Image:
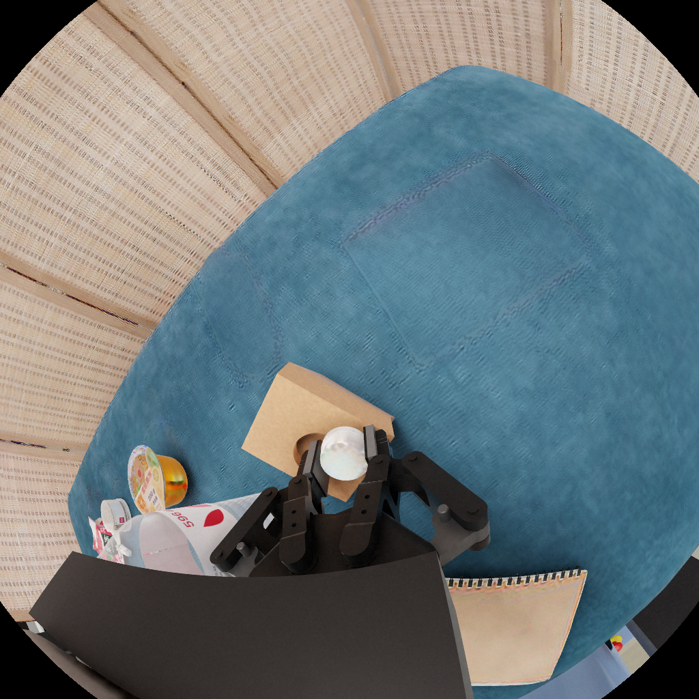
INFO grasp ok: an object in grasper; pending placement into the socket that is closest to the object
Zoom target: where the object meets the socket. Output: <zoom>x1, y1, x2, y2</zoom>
<zoom>240, 340, 410, 510</zoom>
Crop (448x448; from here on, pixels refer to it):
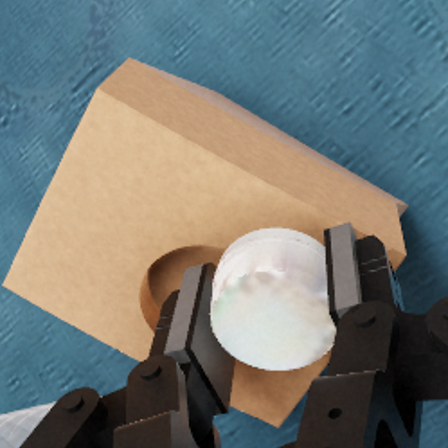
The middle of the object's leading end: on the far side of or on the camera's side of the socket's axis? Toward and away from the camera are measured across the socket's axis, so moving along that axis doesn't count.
Camera's side
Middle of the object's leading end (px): [278, 279]
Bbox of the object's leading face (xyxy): [217, 227, 339, 327]
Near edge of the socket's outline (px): [217, 246]
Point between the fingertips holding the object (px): [280, 287]
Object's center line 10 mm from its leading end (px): [276, 301]
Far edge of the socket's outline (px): [197, 359]
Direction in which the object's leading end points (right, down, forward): [0.03, -0.24, 0.97]
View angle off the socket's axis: 33°
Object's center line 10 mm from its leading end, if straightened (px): [275, 299]
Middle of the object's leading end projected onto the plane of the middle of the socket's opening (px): [280, 263]
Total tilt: 3°
